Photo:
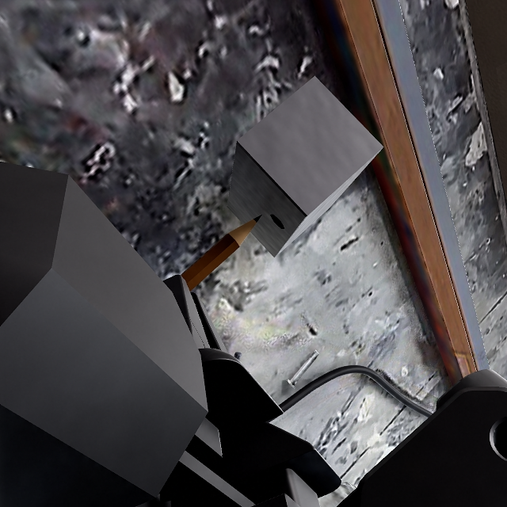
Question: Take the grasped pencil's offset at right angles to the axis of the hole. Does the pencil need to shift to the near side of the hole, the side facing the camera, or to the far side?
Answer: far
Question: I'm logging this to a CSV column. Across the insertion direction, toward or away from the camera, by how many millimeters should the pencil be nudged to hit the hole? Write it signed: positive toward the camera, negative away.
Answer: -3
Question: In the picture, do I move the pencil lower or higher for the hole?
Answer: Move it lower in the picture.
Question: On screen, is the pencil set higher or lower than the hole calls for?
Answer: higher
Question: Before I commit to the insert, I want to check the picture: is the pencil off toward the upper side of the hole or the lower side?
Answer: It's off toward the upper side in the picture.
